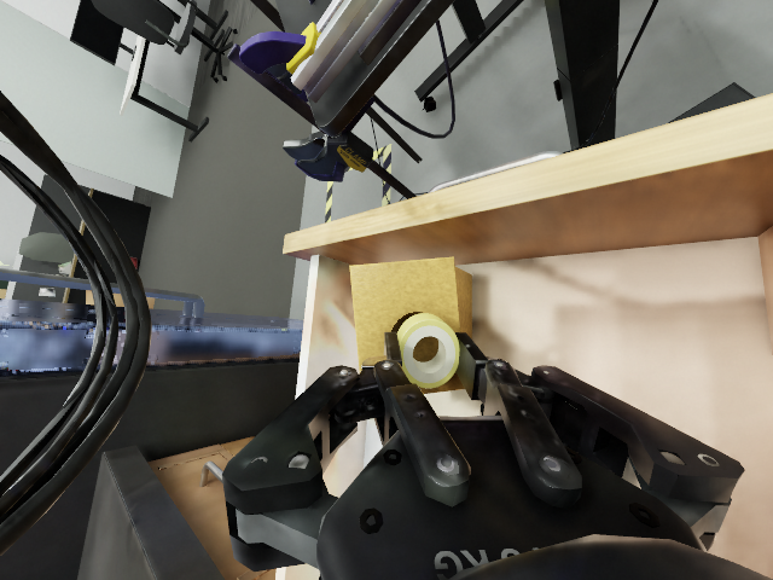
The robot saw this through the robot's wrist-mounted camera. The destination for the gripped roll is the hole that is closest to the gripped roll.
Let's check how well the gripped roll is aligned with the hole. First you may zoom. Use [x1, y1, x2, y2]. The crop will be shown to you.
[350, 280, 500, 430]
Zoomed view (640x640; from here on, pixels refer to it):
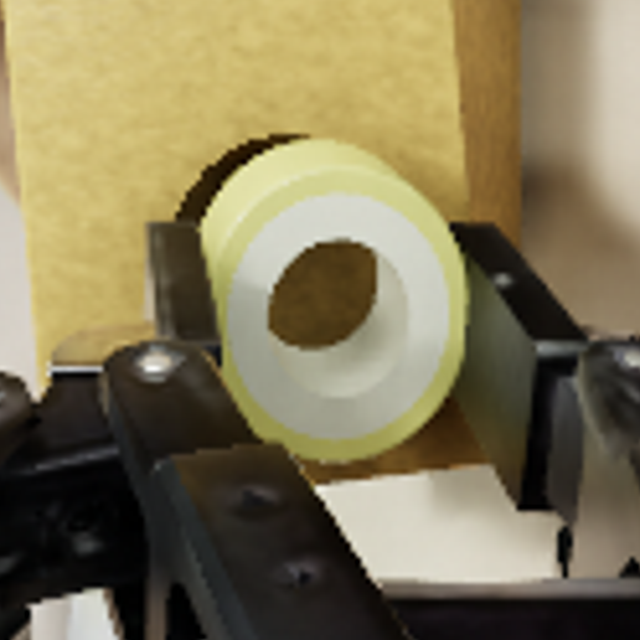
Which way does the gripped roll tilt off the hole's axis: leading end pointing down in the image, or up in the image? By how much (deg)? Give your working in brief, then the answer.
Leading end at (314,278)
10 mm back along its center line: (327,303)
If it were straight, that would be at (329,293)
The difference has a component of 10.6 px down in the image
At about 7.35 px/mm, that's 10.6 / 7.35 = 1.4 mm
Its tail end leans asin(1.4 / 10) = 8° that way, so its leading end points up in the image
=> Up, 8 degrees
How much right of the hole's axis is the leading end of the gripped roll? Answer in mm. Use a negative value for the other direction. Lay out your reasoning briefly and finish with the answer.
Leading end at (314,278), hole at (290,282)
Gap along the axis ≈ 5.0 mm
Pushed straight in, it lands at (306,271)
Its miss has a component of 16.2 px right
Scale that way ≈ 6.66 px/mm
Offset = 16.2 / 6.66 = 2.4 mm
=> 2.4
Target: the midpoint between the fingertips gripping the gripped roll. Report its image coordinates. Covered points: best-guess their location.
(312,289)
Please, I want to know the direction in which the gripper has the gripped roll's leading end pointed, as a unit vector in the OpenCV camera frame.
[-0.06, -0.15, 0.99]
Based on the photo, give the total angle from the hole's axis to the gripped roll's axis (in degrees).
8 degrees
